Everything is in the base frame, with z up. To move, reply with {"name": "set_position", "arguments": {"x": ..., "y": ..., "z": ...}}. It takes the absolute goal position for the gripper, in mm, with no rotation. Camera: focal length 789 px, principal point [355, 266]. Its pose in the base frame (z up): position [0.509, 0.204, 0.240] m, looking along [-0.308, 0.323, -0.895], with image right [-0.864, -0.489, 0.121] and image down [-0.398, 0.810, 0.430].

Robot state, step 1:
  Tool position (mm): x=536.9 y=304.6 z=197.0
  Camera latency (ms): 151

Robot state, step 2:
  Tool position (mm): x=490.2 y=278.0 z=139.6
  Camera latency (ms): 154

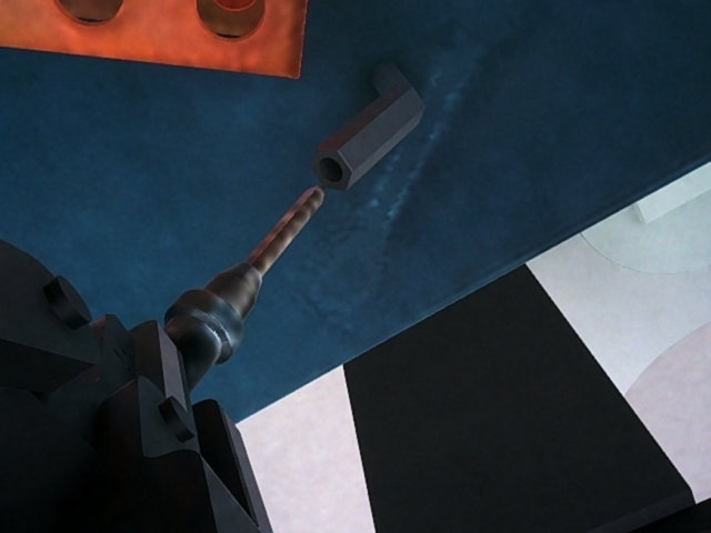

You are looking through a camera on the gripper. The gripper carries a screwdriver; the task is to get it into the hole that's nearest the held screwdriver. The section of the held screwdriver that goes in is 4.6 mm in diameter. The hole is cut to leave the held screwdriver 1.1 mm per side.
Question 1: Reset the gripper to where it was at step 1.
{"name": "set_position", "arguments": {"x": 536.9, "y": 304.6, "z": 197.0}}
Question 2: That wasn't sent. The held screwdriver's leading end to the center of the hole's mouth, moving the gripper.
{"name": "set_position", "arguments": {"x": 487.6, "y": 275.8, "z": 128.4}}
